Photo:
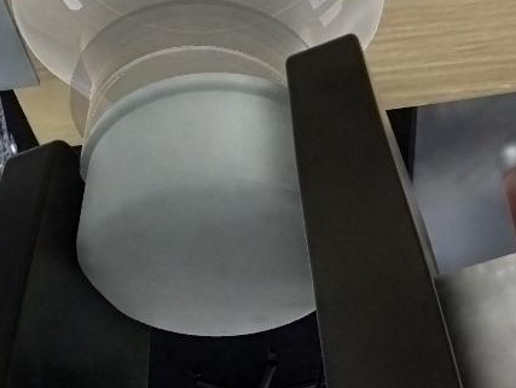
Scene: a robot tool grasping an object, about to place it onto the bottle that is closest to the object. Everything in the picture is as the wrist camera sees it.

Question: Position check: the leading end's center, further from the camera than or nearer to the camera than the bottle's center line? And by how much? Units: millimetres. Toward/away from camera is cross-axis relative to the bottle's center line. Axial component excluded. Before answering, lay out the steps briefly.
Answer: Leading end at (216, 179), bottle at (198, 132)
Gap along the axis ≈ 6.9 mm
Pushed straight on, it lands at (214, 132)
Its miss has a component of 0.8 px further from the camera
Scale that way ≈ 5.99 px/mm
Offset = 0.8 / 5.99 = 0.1 mm
Answer: 0.1 mm further
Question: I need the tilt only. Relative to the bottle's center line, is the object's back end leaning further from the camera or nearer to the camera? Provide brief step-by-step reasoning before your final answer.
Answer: If it were straight, the object would be seen about 51° from end-on
It's seen about 46° from end-on
Its back end leans 51 - 46 = 5° nearer to the camera, so its leading end points further from the camera
Answer: nearer
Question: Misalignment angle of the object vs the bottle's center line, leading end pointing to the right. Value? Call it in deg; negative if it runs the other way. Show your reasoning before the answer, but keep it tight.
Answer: Leading end at (216, 179)
10 mm back along its center line: (215, 254)
If it were straight, that would be at (218, 258)
The difference has a component of 2.8 px to the left
At about 10.42 px/mm, that's 2.8 / 10.42 = 0.3 mm
Its back end leans asin(0.3 / 10) = 2° that way, so its leading end points to the right
Answer: 2
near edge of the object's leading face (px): (216, 70)
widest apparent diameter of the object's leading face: 268 px
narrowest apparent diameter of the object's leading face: 187 px
